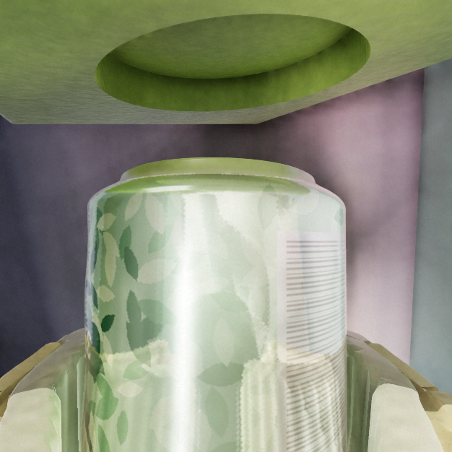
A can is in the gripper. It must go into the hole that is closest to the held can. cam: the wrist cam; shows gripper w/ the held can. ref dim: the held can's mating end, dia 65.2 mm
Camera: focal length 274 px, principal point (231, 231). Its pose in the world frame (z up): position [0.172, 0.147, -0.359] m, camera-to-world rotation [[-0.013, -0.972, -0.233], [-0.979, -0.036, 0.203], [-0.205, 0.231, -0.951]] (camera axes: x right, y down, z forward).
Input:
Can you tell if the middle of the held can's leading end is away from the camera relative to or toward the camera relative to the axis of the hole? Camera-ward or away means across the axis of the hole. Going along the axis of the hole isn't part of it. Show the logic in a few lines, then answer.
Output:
Leading end at (219, 183), hole at (231, 83)
Gap along the axis ≈ 26.0 mm
Pushed straight in, it lands at (210, 82)
Its miss has a component of 3.4 px toward the camera
Scale that way ≈ 1.17 px/mm
Offset = 3.4 / 1.17 = 2.9 mm
So: toward
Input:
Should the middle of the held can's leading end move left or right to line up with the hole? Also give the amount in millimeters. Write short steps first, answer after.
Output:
Leading end at (219, 183), hole at (231, 83)
Gap along the axis ≈ 26.0 mm
Pushed straight in, it lands at (210, 82)
Its miss has a component of 21.0 px left
Scale that way ≈ 3.78 px/mm
Offset = 21.0 / 3.78 = 5.6 mm
So: 5.6 mm right
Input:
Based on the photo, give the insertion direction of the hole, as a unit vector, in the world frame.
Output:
[1.00, 0.07, 0.00]
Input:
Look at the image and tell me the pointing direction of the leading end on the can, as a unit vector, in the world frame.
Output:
[0.96, 0.04, -0.26]
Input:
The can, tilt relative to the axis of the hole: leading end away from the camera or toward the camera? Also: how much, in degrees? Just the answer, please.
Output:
14° away
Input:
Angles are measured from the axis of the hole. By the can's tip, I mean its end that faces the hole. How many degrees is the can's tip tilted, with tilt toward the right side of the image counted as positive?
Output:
5°
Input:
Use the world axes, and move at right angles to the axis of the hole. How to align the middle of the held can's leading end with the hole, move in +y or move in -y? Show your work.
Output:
Move right ≈ 5.6 mm, along [0.07, -0.97, -0.22]
Move away from the camera ≈ 2.9 mm, along [-0.02, 0.22, -0.98]
y: 5.6 × -0.97 + 2.9 × 0.22 = -4.8 mm
So: -y
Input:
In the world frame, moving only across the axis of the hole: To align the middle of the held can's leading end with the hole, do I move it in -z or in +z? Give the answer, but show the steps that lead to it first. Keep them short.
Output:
Move right ≈ 5.6 mm, along [0.07, -0.97, -0.22]
Move away from the camera ≈ 2.9 mm, along [-0.02, 0.22, -0.98]
z: 5.6 × -0.22 + 2.9 × -0.98 = -4.1 mm
So: -z
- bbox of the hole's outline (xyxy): [94, 14, 370, 111]
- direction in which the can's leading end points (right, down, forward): [0.01, -1.00, 0.03]
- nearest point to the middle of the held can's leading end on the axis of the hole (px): (238, 181)
